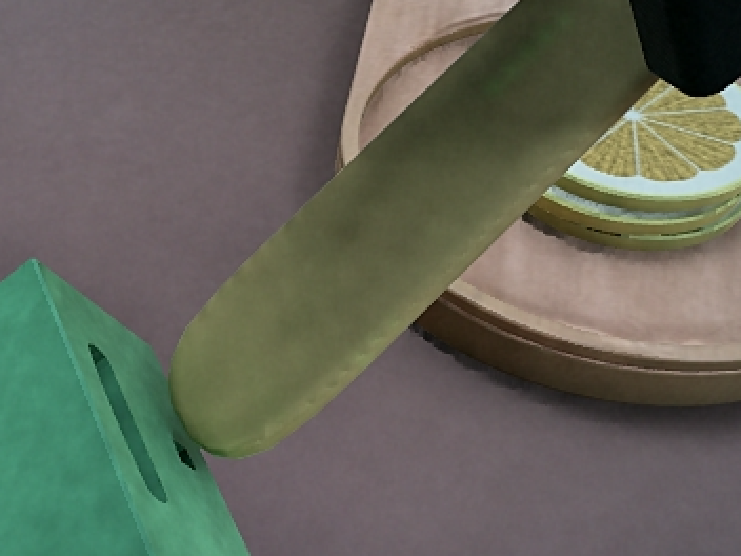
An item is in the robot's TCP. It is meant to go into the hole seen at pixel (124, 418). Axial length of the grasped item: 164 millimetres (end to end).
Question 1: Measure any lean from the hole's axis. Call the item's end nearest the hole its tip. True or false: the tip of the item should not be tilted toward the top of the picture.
False
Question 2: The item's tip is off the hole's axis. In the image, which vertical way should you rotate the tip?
Up
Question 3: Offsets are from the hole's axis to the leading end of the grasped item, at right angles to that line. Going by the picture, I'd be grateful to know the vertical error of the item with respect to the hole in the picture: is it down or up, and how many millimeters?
Down, 5.1 mm
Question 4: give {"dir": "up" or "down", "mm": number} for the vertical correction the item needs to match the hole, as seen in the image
{"dir": "up", "mm": 5.1}
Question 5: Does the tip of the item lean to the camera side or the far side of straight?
It leans to the far side, by 7°.
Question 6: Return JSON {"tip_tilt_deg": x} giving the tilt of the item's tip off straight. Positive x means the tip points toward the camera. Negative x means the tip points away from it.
{"tip_tilt_deg": -7}
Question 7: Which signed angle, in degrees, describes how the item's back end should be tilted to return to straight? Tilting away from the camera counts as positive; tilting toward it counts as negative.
+7°
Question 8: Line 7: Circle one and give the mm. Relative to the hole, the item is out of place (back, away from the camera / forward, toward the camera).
Back, away from the camera, 13.7 mm
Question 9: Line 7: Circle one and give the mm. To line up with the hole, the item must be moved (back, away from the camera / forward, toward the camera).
Forward, toward the camera, 13.7 mm
